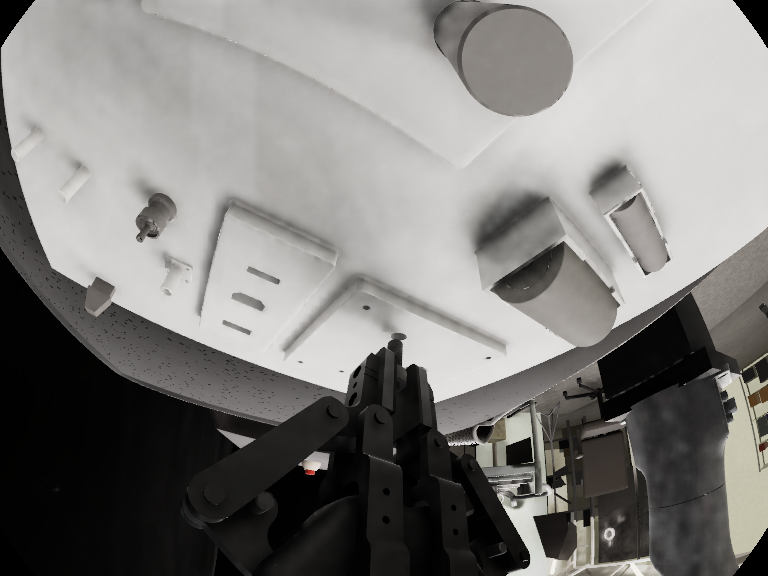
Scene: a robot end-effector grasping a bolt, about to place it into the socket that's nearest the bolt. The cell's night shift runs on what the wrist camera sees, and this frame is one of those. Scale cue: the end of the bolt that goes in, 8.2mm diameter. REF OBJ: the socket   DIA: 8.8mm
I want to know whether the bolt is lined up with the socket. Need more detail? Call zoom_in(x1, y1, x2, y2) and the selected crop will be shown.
zoom_in(340, 290, 440, 390)
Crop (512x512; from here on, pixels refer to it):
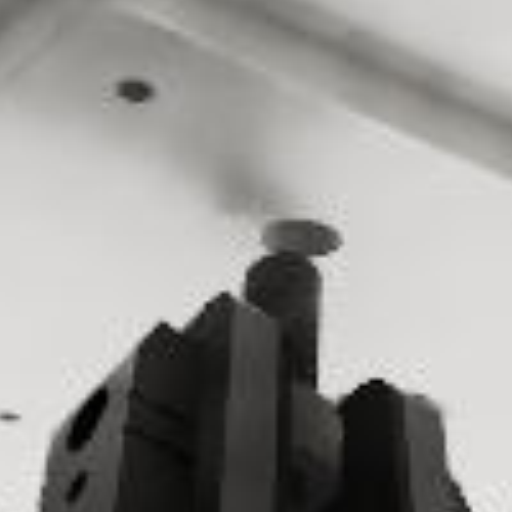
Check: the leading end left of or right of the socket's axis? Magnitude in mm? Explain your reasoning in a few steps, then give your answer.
Leading end at (283, 278), socket at (299, 240)
Gap along the axis ≈ 6.1 mm
Pushed straight in, it lands at (285, 227)
Its miss has a component of 14.3 px left
Scale that way ≈ 9.33 px/mm
Offset = 14.3 / 9.33 = 1.5 mm
So: Left, 1.5 mm
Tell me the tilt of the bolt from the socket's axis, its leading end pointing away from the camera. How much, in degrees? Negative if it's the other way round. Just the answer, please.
+20
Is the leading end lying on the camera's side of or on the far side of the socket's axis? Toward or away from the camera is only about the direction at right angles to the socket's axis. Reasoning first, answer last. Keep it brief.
Leading end at (283, 278), socket at (299, 240)
Gap along the axis ≈ 6.1 mm
Pushed straight in, it lands at (285, 227)
Its miss has a component of 11.9 px towards the camera
Scale that way ≈ 4.49 px/mm
Offset = 11.9 / 4.49 = 2.7 mm
So: Camera's side
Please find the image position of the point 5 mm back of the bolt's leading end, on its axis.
(280, 311)
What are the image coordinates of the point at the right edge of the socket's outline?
(340, 242)
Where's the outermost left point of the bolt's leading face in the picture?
(243, 276)
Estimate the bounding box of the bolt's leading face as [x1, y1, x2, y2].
[243, 249, 322, 306]
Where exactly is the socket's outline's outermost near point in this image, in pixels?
(300, 220)
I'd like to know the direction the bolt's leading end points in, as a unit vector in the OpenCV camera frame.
[0.07, -0.54, 0.84]
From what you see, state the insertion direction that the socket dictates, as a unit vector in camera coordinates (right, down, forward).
[0.07, -0.79, 0.61]
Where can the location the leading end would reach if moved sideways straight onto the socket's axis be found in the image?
(297, 290)
